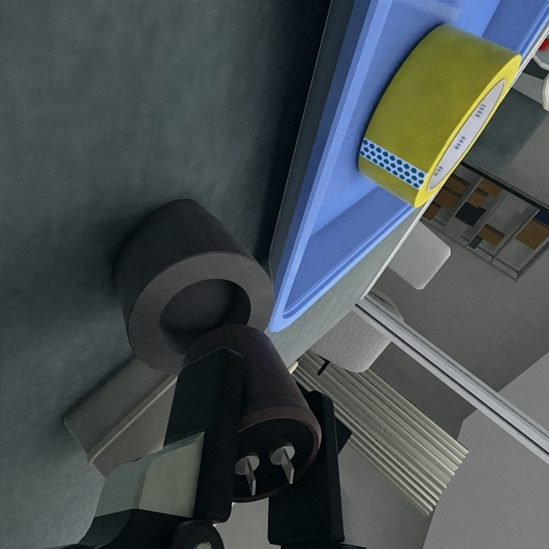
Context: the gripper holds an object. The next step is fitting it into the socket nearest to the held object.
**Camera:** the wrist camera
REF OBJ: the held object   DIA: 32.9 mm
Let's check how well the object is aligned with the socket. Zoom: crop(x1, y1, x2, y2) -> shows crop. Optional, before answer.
crop(80, 209, 420, 549)
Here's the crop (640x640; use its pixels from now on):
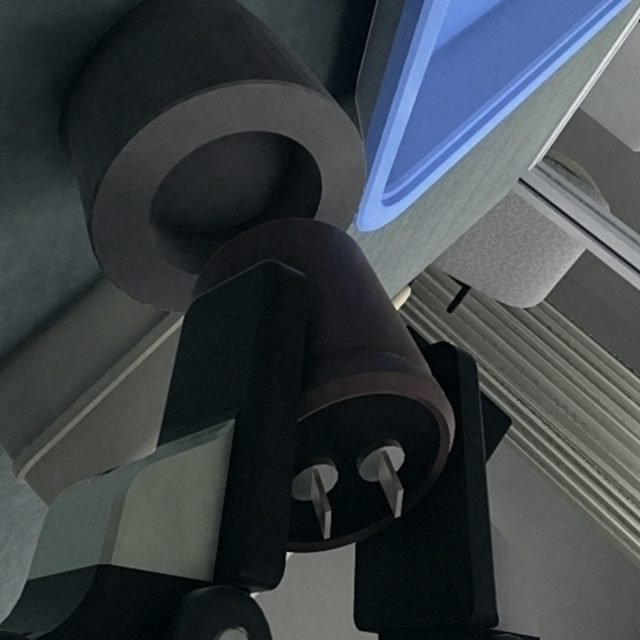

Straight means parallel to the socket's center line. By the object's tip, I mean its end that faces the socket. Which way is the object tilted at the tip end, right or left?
Right

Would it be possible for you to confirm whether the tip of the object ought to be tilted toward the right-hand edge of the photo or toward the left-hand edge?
It ought to be tilted toward the left-hand edge.

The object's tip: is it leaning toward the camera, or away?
away

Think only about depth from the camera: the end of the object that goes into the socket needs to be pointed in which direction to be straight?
Toward the camera

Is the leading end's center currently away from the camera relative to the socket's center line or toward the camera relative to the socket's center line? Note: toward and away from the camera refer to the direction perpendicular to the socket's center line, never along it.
away

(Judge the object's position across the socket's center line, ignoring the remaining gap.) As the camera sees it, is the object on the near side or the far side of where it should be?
the far side
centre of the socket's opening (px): (239,207)
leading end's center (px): (281,292)
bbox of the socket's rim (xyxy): [148, 131, 321, 276]
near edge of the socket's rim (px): (207,142)
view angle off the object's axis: 41°
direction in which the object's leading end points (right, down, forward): [-0.34, -0.43, 0.84]
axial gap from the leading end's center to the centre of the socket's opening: 18 mm
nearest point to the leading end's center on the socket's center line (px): (269,266)
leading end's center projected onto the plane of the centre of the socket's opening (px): (251,232)
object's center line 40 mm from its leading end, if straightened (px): (378,488)
